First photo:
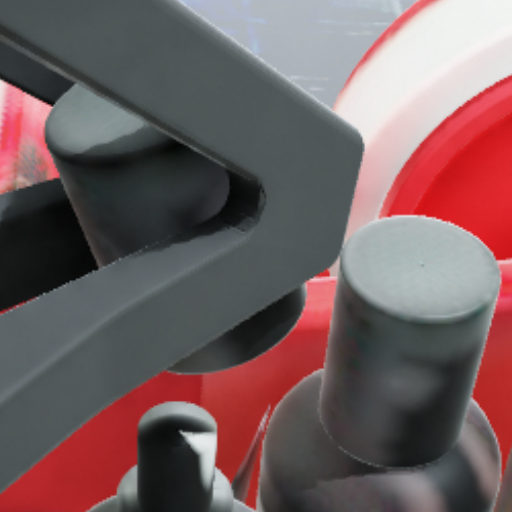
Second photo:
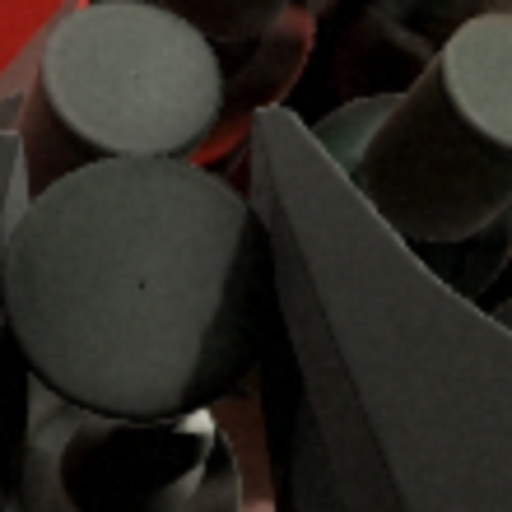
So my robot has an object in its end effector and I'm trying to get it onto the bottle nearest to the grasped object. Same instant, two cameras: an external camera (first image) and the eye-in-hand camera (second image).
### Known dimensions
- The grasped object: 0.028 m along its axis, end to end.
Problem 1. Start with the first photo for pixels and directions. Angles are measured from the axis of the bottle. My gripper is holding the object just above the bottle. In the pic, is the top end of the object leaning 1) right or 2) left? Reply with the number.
2
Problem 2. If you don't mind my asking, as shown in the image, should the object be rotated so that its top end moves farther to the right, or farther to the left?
Its top end should move 19° farther to the right.
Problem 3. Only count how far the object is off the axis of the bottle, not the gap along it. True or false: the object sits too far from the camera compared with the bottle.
True
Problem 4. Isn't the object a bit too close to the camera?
No
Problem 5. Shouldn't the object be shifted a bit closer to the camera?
Yes
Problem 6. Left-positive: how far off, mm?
-4.1 mm
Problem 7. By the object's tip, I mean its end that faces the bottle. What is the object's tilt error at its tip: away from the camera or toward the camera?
The tip is off by 4° toward the camera.
